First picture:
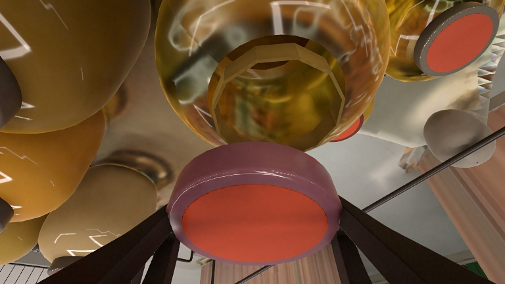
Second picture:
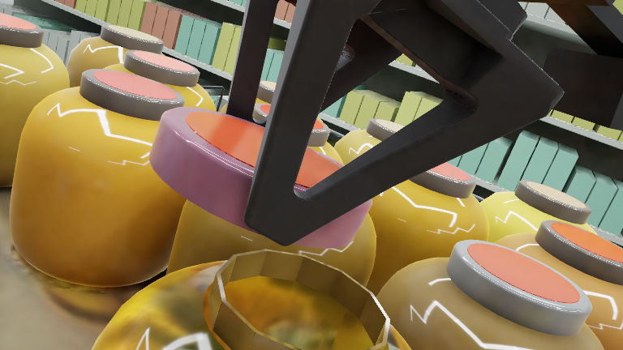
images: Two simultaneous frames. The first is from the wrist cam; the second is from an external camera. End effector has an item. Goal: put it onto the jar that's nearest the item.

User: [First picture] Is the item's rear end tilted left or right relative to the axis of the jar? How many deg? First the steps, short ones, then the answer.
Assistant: Leading end at (254, 200)
10 mm back along its center line: (254, 220)
If it were straight, that would be at (255, 221)
The difference has a component of 0.5 px left
At about 2.3 px/mm, that's 0.5 / 2.3 = 0.2 mm
Its rear end leans asin(0.2 / 10) = 1° that way, so its leading end points right
So: 1° left
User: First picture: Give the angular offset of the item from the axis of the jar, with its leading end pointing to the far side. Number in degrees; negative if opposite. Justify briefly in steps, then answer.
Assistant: If it were straight, the item would be seen about 60° from end-on
It's seen about 54° from end-on
Its rear end leans 60 - 54 = 6° to the near side, so its leading end points to the far side
So: +6
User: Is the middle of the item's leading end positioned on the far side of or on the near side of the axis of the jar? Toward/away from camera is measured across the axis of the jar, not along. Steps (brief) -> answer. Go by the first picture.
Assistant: The first picture: leading end at (254, 200), jar at (277, 118)
The second picture: leading end at (256, 190), jar at (304, 296)
Let g be the gap along the axis, d the offset away from the first picture's camera, and s the offset to the right in the first picture
s ≈ -14.0 mm
In the first picture it looks 36.0 mm out along the axis: 0.66 g + 0.75 d + 0.07 s = 36.0
In the second picture it looks 26.5 mm out along the axis: 0.87 g - 0.23 d - 0.44 s = 26.5
Solving: g = 29.5 mm, d = 23.3 mm
So: far side
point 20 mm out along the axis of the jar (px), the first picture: (282, 149)
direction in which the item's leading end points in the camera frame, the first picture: [0.01, -0.64, 0.76]
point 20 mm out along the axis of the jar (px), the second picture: (323, 246)
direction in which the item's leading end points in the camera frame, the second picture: [-0.40, 0.89, 0.22]
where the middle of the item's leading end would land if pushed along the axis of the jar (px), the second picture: (232, 266)
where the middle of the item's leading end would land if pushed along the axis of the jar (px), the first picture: (252, 152)
